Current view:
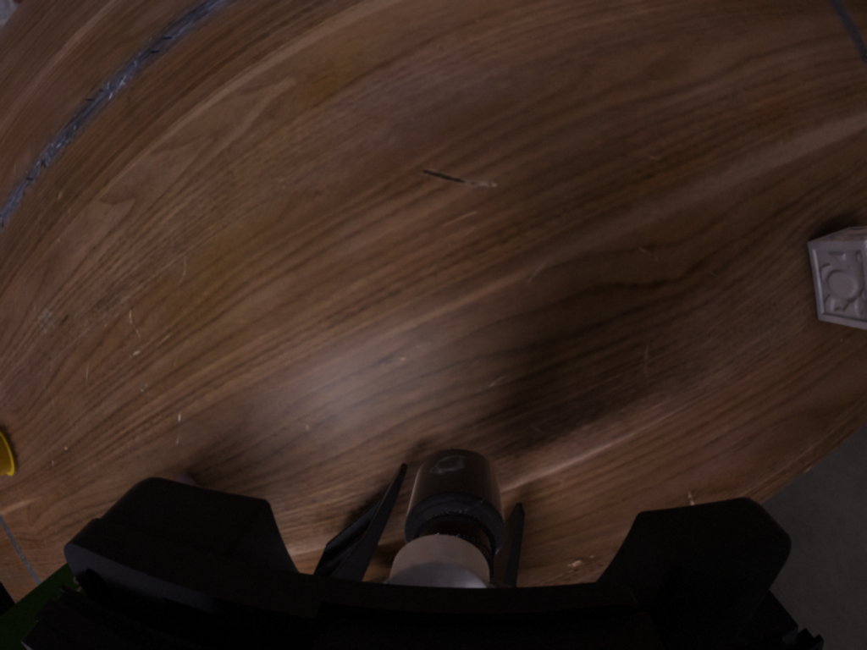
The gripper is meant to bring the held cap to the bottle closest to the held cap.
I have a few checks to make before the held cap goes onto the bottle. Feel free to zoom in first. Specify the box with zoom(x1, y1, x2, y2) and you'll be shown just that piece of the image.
zoom(340, 460, 530, 650)
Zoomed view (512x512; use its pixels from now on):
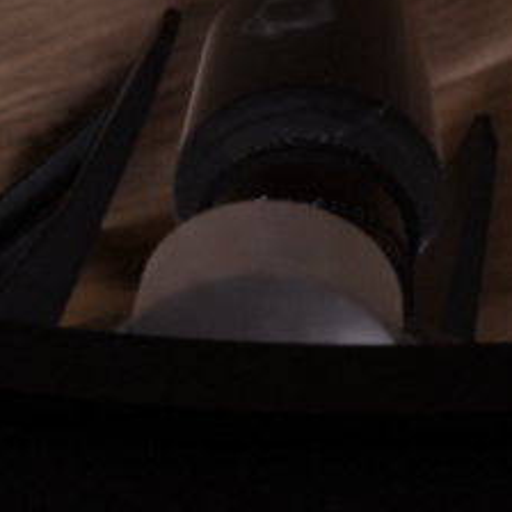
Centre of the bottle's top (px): (301, 310)
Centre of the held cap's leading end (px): (269, 306)
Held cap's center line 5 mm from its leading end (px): (267, 326)
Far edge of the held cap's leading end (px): (262, 399)
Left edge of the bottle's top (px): (188, 301)
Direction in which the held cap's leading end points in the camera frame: [0.07, -0.03, 1.00]
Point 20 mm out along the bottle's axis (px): (295, 404)
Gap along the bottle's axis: 4.0 mm
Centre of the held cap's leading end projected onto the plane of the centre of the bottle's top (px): (271, 288)
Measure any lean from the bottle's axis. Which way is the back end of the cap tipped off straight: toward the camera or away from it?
The back end is tipped toward the camera.
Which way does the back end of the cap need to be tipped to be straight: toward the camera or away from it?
The back end needs to be tipped away from the camera.
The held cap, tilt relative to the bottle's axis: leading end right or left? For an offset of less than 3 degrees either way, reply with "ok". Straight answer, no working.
ok
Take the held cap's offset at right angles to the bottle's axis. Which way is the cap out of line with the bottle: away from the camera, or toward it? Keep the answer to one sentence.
It is out of line toward the camera.
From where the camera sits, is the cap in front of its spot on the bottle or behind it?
in front
